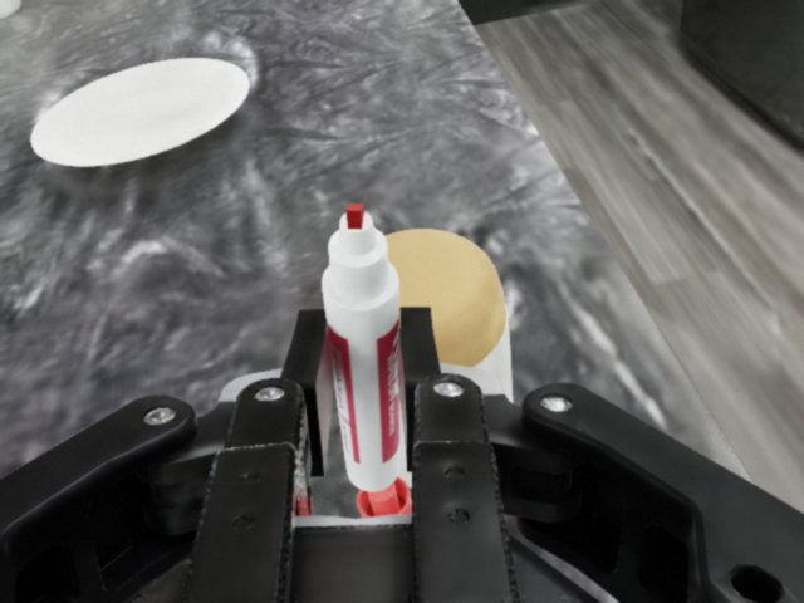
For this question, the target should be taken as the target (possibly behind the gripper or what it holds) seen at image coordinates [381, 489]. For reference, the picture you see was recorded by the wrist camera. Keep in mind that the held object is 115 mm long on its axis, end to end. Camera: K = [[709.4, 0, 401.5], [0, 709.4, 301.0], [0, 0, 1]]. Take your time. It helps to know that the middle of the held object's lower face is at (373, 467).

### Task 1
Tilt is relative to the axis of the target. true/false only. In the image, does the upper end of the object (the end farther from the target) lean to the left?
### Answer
false

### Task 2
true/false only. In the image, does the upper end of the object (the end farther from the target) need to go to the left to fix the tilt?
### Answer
true

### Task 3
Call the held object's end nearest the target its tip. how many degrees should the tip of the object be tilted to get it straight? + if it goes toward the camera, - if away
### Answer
+11°

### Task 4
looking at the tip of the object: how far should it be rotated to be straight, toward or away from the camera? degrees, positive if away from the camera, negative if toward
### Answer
-11°

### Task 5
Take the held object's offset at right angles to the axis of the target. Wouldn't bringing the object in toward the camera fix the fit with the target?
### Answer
No
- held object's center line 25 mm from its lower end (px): (370, 429)
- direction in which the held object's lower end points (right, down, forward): [0.00, 0.63, 0.78]
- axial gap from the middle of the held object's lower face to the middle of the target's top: 17 mm
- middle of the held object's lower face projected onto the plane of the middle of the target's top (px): (381, 497)
